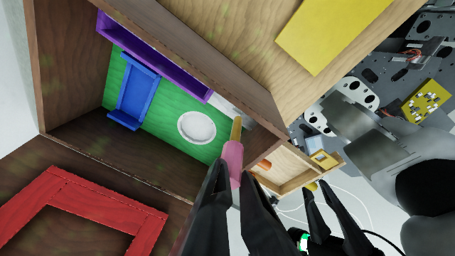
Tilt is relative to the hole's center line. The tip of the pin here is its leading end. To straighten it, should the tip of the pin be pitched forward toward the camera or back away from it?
The tip should be pitched back away from the camera.

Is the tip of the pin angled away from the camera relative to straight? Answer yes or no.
no

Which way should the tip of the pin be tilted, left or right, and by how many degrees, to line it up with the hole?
Left, 2 degrees

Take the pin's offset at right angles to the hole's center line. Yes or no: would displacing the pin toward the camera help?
Yes

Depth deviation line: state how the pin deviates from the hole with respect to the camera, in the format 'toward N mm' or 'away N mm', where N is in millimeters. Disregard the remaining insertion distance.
away 2.3 mm

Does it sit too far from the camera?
Yes.
